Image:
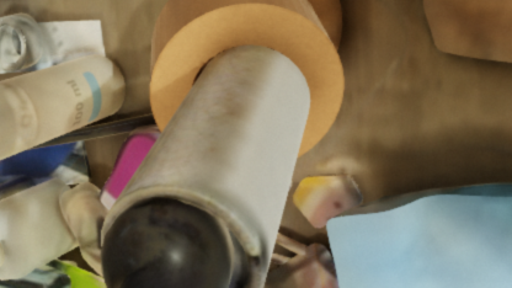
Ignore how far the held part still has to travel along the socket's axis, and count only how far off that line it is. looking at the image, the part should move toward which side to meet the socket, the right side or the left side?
the left side

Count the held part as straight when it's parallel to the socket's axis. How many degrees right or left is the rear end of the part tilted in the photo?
15° left.

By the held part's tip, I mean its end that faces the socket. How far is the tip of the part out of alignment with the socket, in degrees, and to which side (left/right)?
15 degrees, right

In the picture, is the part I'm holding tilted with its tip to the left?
No

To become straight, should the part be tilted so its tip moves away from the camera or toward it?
It should be tilted so its tip moves toward the camera.

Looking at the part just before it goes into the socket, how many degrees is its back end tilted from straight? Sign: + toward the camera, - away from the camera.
+9°

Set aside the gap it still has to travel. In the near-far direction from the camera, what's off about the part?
It's too near the camera.

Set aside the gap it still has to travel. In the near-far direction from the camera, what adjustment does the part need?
Move it farther from the camera.
